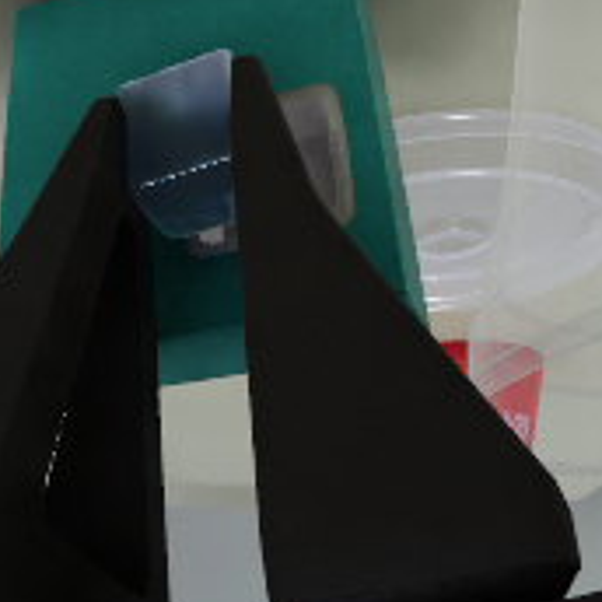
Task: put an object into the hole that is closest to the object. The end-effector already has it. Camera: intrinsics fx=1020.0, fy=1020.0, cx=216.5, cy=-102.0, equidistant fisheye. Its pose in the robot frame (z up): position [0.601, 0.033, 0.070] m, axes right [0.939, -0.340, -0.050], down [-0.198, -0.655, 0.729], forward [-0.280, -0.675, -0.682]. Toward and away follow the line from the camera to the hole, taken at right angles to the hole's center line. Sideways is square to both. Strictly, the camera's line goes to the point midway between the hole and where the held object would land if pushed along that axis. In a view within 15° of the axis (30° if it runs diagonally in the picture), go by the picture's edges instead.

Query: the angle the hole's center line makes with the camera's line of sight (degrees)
33.1
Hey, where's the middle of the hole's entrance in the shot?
(263, 168)
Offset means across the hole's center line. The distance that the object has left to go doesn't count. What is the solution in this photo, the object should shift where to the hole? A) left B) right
B
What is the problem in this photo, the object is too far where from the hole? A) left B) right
A
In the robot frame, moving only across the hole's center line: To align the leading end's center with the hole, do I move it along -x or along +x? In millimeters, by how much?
5.6 mm +x
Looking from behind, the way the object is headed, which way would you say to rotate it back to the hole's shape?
Clockwise.
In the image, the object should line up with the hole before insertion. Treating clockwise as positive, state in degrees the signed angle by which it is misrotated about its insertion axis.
-6.6°
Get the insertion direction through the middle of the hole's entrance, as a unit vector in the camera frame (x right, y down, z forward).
[0.34, 0.65, 0.68]
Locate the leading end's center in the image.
(220, 172)
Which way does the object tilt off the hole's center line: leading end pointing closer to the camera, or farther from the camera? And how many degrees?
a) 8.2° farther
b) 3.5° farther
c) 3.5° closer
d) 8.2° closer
b
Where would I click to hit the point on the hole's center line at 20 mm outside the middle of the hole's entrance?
(216, 98)
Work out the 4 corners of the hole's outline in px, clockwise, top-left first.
(192, 125), (325, 92), (343, 214), (198, 246)
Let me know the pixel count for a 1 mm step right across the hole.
6.9
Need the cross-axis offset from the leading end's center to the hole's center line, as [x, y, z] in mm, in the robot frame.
[5.6, 0.0, -1.3]
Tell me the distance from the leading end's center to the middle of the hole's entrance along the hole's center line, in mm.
2.6
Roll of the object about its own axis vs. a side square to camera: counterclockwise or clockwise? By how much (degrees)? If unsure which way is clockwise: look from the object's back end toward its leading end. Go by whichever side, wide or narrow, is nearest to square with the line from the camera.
21.9° clockwise
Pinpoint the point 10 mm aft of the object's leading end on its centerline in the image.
(197, 142)
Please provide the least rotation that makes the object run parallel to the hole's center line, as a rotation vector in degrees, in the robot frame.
[-3, 0, 2]
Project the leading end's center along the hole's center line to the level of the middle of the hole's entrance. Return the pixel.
(226, 180)
